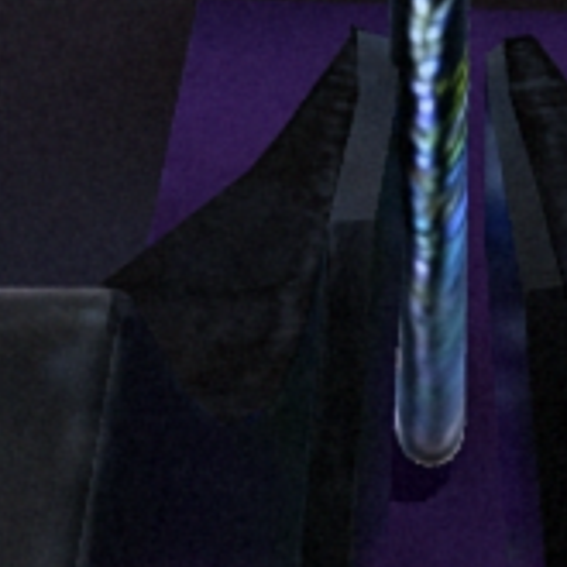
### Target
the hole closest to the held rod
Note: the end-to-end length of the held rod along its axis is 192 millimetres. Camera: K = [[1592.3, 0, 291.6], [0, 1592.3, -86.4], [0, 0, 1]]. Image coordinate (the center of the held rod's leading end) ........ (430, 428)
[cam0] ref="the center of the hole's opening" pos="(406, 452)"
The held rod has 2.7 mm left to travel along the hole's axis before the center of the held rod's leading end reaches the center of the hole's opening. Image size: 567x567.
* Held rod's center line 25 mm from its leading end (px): (435, 310)
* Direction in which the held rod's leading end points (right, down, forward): [0.04, 0.71, 0.70]
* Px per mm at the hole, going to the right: 8.7
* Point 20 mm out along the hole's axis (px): (405, 361)
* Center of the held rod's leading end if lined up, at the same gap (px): (406, 440)
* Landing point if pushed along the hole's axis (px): (429, 440)
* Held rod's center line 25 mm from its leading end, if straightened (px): (431, 309)
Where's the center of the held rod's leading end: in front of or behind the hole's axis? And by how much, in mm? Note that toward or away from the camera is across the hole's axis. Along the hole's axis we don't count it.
2 mm behind
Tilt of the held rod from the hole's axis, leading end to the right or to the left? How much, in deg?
1 deg left
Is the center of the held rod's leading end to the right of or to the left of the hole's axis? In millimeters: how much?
3 mm right
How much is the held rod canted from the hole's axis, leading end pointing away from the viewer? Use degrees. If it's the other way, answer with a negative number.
0
